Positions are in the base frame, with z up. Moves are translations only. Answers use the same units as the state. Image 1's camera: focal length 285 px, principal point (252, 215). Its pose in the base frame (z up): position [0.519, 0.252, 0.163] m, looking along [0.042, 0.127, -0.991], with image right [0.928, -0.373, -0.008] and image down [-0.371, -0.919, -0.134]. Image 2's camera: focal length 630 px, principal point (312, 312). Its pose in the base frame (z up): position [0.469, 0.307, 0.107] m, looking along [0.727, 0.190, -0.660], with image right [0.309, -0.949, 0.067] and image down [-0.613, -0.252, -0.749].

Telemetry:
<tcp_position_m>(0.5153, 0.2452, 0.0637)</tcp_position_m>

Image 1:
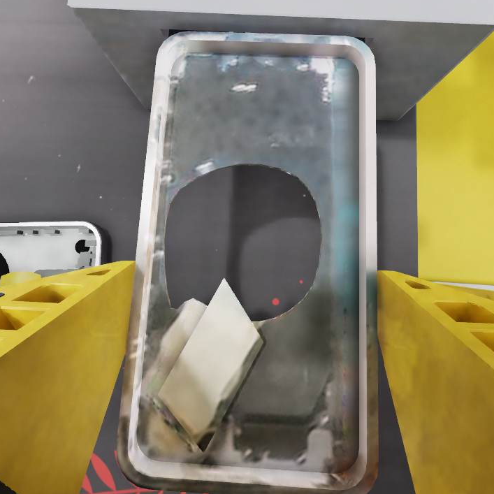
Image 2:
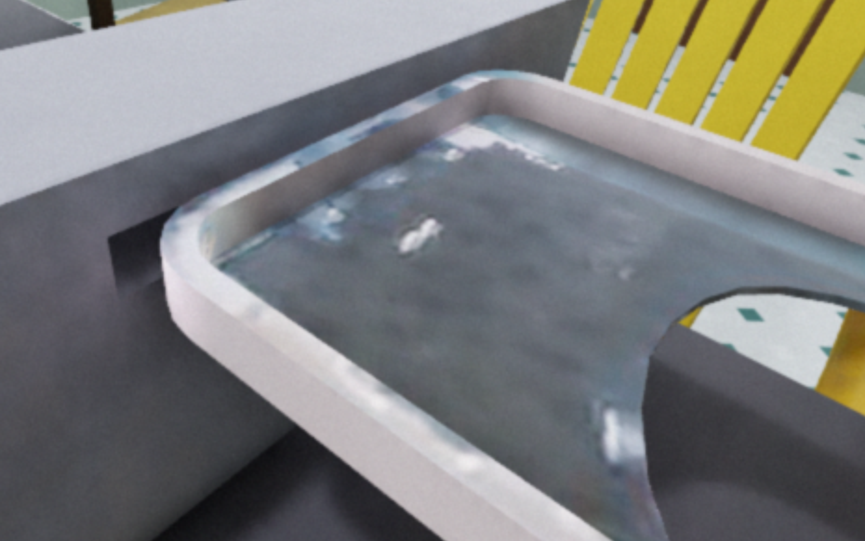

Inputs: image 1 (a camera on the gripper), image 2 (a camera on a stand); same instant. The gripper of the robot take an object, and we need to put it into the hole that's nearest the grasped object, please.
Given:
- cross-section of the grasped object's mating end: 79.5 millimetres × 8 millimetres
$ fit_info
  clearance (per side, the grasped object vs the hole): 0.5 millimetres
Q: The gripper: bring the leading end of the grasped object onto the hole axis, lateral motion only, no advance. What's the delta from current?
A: (0.0001, 0.0000, -0.0024)
